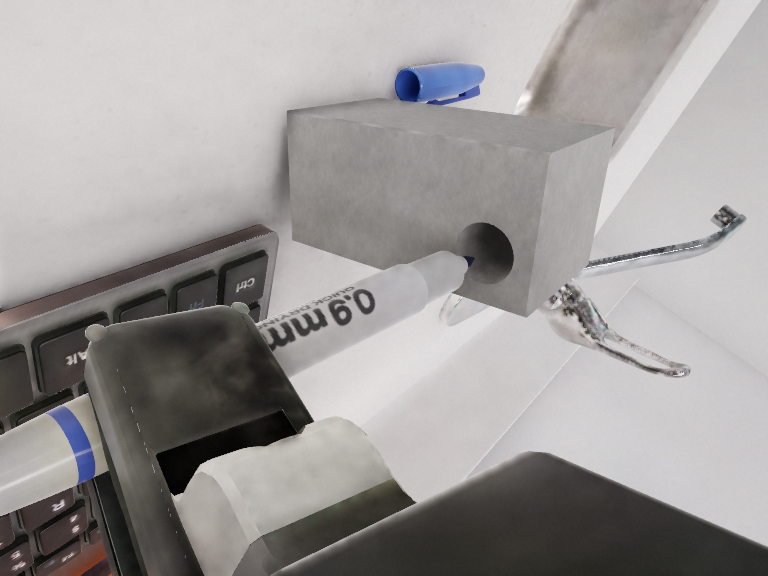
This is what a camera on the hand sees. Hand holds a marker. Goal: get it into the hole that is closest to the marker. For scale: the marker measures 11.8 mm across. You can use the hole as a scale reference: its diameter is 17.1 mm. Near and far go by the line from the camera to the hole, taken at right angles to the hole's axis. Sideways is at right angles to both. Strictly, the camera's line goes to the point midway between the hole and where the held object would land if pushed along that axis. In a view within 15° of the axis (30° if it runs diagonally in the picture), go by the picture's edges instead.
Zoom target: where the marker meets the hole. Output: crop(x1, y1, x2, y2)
crop(370, 150, 550, 330)
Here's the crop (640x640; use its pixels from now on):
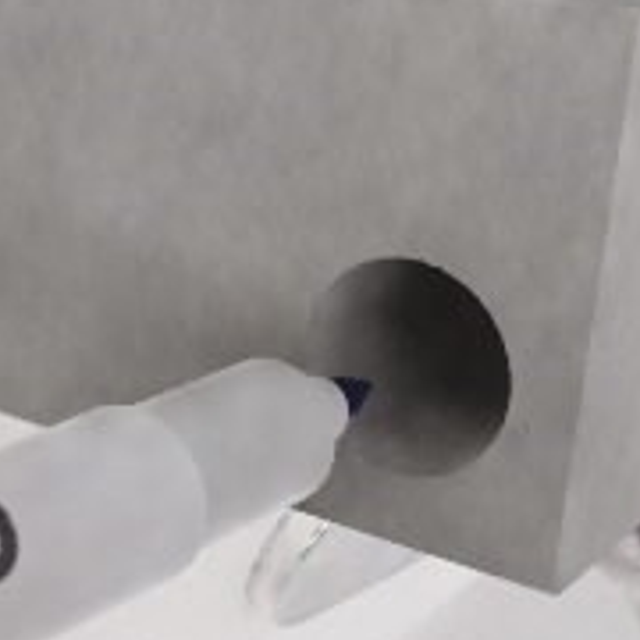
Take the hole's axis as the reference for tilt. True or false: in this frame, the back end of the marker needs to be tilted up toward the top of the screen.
False
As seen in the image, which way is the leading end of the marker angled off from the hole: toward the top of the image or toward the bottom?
bottom
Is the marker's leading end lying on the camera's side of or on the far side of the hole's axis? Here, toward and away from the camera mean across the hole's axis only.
Far side
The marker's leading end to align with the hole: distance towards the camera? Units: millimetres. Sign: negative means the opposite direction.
1.7
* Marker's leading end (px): (368, 386)
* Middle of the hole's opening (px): (404, 369)
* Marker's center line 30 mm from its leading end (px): (129, 495)
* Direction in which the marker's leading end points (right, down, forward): [0.62, -0.27, 0.74]
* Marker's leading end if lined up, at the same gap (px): (387, 379)
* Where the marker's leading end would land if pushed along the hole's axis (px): (385, 375)
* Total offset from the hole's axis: 1.8 mm
